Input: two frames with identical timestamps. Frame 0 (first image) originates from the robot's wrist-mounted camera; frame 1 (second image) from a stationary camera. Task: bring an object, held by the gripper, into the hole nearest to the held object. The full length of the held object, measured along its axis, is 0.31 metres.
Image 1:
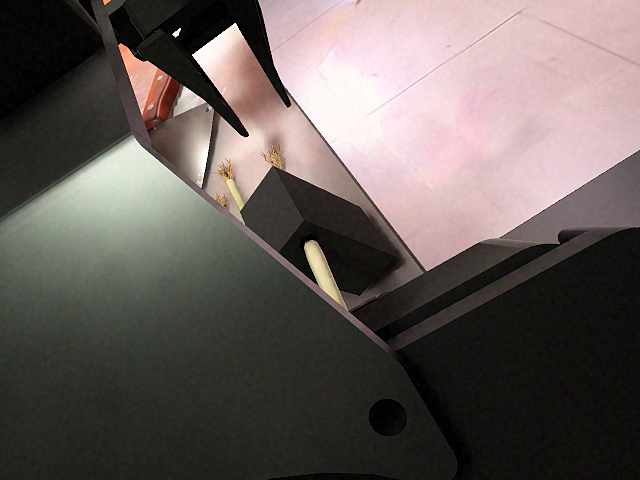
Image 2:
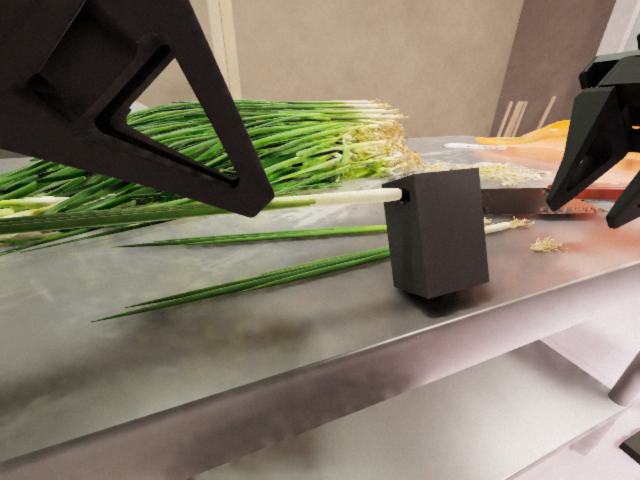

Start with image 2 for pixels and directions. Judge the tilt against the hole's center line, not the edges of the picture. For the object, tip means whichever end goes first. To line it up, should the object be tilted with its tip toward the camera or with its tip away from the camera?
Tilt it 3° with its tip away from the camera.
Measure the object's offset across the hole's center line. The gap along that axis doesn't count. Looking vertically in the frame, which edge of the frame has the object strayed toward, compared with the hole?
The top edge
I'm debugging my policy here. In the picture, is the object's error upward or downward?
Upward
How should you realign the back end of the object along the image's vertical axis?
Tilt it down
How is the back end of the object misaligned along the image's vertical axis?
Tilted up
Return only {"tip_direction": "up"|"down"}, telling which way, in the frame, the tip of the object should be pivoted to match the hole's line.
{"tip_direction": "up"}
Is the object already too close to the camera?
Yes
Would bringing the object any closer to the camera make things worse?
Yes
